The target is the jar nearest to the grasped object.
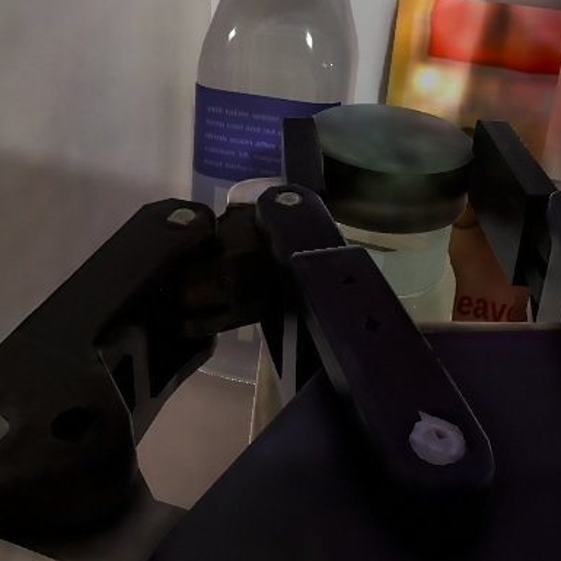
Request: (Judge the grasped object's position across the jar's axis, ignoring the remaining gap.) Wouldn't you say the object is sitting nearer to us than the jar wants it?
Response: No

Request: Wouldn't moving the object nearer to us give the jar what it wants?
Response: Yes

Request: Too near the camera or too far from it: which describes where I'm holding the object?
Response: Too far from it.
